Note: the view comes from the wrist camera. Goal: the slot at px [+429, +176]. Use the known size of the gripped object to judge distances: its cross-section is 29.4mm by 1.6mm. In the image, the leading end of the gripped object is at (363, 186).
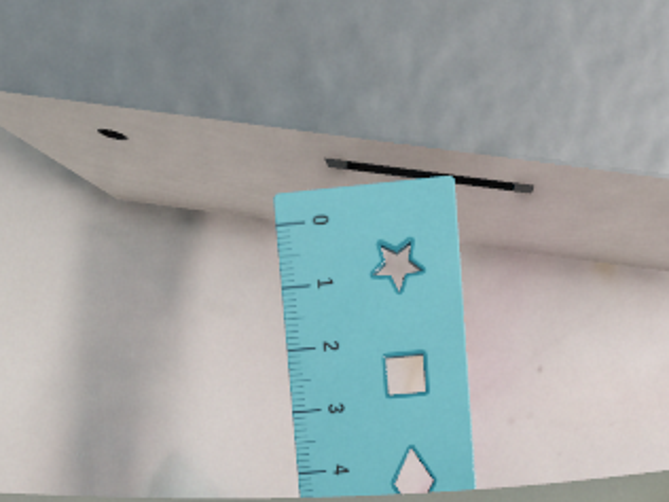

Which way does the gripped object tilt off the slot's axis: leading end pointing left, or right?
left
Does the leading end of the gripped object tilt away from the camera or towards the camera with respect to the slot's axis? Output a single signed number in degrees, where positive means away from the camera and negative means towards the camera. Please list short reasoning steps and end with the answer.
If it were straight, the gripped object would be seen about 76° from end-on
It's seen about 62° from end-on
Its tail end leans 76 - 62 = 14° towards the camera, so its leading end points away from the camera
Answer: 14
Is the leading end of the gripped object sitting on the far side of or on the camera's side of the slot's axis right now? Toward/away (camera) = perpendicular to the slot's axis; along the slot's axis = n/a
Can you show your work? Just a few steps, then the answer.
Leading end at (363, 186), slot at (429, 176)
Gap along the axis ≈ 8.4 mm
Pushed straight in, it lands at (368, 127)
Its miss has a component of 38.4 px towards the camera
Scale that way ≈ 2.01 px/mm
Offset = 38.4 / 2.01 = 19.1 mm
Answer: camera's side
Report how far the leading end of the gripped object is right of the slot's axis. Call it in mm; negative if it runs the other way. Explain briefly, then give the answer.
Leading end at (363, 186), slot at (429, 176)
Gap along the axis ≈ 8.4 mm
Pushed straight in, it lands at (368, 127)
Its miss has a component of 65.3 px left
Scale that way ≈ 5.81 px/mm
Offset = 65.3 / 5.81 = 11.2 mm
Answer: -11.2
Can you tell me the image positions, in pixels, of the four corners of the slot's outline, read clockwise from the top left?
(343, 161), (516, 183), (513, 190), (346, 168)
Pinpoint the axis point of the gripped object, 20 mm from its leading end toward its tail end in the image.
(373, 312)
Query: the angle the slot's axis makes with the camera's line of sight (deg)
74
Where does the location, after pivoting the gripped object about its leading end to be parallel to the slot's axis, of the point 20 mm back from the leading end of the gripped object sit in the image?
(351, 318)
